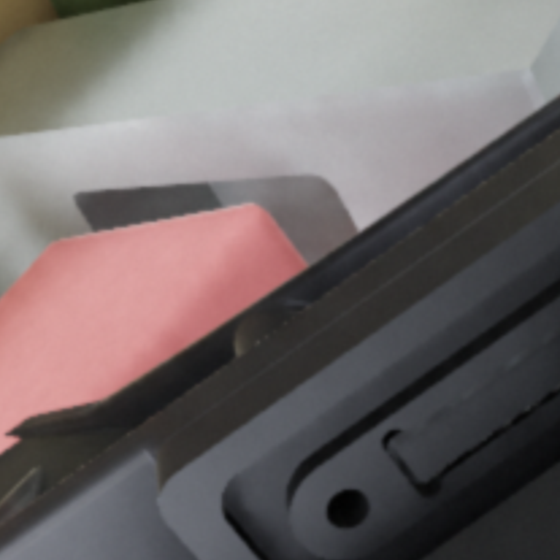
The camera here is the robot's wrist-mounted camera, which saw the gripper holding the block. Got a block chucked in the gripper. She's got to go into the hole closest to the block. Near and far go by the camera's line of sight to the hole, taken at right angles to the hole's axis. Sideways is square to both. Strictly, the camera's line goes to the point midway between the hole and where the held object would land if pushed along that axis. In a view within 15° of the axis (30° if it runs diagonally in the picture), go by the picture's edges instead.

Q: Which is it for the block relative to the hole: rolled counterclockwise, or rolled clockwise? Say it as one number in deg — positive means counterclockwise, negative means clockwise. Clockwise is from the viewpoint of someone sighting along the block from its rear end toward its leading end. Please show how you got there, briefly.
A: Across its leading end, its midline runs from [149, 218] to [343, 462]
Matched to the hole, that would run from [165, 216] to [326, 460]
So it's rolled about 8° counterclockwise
Answer: 8
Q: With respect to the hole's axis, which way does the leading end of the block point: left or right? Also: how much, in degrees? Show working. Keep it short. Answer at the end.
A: Leading end at [250, 345]
10 mm back along its center line: [219, 388]
If it were straight, that would be at [221, 388]
The difference has a component of 1.3 px left
At about 5.86 px/mm, that's 1.3 / 5.86 = 0.2 mm
Its rear end leans asin(0.2 / 10) = 1° that way, so its leading end points right
Answer: Right, 1°
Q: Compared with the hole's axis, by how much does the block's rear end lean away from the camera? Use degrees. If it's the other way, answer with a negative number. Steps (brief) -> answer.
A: If it were straight, the block would be seen about 60° from end-on
It's seen about 62° from end-on
Its rear end leans 62 - 60 = 2° away from the camera, so its leading end points toward the camera
Answer: 2
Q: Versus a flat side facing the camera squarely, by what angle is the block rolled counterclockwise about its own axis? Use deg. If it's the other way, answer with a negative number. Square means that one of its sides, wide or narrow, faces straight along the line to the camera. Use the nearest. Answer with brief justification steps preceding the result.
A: Across its leading end, its midline runs from [149, 218] to [343, 462]
Square to the camera, that would run from [113, 244] to [391, 450]
So it's rolled about 30° clockwise
Answer: -30
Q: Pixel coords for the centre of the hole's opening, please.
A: [268, 318]
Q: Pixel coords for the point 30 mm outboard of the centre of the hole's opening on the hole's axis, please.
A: [180, 448]
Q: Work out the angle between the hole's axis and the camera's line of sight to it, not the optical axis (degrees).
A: 58°
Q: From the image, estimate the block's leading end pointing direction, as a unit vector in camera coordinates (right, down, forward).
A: [0.50, -0.60, 0.62]
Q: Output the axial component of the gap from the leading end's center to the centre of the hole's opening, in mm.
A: 7.4 mm
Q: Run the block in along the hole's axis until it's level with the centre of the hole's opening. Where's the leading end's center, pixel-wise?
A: [270, 316]
